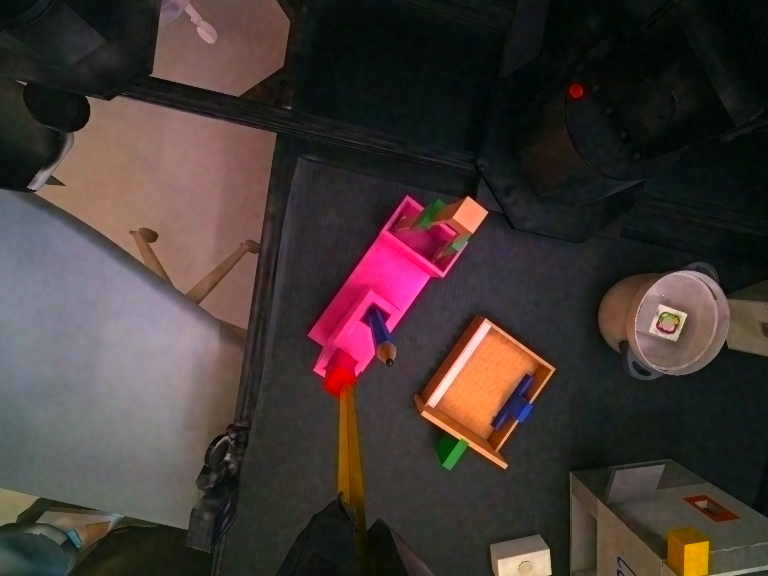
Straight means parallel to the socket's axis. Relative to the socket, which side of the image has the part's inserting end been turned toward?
Left
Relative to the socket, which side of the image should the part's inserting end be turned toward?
Right
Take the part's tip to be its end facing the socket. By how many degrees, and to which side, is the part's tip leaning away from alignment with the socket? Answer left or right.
3 degrees, left
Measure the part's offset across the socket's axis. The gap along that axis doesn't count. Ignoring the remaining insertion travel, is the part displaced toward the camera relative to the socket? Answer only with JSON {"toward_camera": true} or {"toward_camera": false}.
{"toward_camera": true}
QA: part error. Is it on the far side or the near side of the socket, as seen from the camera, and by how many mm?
Near side, 6 mm
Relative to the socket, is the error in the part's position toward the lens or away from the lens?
Toward the lens
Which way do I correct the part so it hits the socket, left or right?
right
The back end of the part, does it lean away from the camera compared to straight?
No
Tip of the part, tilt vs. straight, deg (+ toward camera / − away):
-5°
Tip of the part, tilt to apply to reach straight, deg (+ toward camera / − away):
5°
